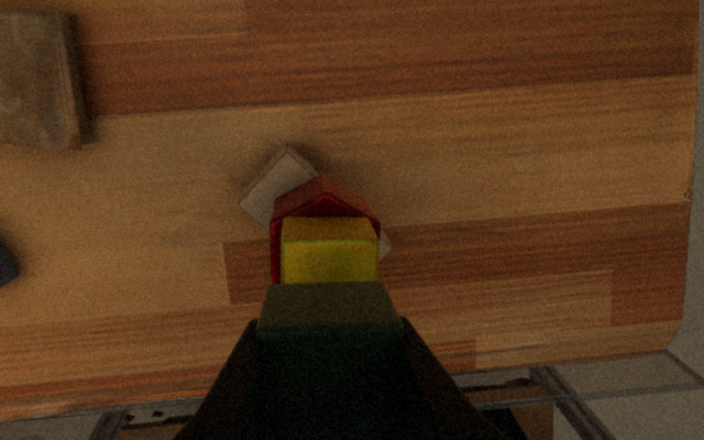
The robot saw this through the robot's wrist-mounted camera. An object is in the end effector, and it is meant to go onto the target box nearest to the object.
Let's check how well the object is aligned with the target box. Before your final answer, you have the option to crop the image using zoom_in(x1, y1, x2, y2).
zoom_in(240, 170, 490, 420)
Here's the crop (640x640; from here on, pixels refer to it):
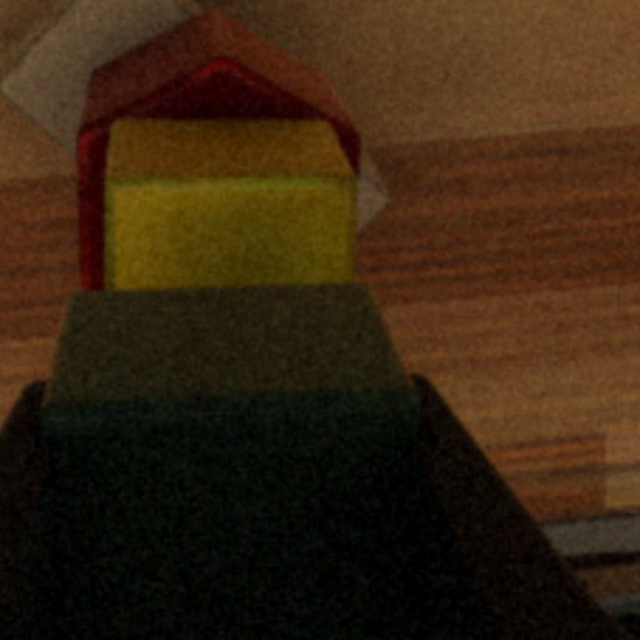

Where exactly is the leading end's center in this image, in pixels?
(222, 425)

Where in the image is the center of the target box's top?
(233, 302)

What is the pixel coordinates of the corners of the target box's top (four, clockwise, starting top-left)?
(107, 178), (362, 180), (351, 419), (106, 421)

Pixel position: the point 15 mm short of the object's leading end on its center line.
(228, 491)

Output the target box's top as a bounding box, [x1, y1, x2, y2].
[106, 178, 362, 421]

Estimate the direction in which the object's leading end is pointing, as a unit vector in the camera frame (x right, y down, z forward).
[-0.07, -0.19, 0.98]

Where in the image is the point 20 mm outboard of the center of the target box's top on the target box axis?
(243, 372)

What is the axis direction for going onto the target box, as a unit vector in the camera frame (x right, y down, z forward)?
[-0.09, -0.24, 0.97]

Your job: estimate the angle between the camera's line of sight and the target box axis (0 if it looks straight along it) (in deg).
21

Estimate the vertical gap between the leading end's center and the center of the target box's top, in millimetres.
28

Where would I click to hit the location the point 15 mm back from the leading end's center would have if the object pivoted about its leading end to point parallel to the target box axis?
(230, 499)

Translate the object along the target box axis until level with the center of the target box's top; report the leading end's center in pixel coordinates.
(211, 320)

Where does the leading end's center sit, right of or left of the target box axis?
Left

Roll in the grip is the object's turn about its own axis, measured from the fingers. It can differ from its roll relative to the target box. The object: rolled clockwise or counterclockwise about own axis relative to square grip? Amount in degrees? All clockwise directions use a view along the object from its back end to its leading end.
1° counterclockwise

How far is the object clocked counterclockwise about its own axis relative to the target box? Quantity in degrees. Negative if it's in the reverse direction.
2

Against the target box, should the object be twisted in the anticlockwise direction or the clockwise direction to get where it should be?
clockwise

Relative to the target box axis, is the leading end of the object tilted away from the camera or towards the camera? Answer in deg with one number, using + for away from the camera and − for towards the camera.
3

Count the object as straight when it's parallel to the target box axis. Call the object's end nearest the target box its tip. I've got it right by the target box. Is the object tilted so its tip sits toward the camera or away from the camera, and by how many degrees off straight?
Tip away from the camera, 3°

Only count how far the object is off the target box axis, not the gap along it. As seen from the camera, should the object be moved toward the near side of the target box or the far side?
near

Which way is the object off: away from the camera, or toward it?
away
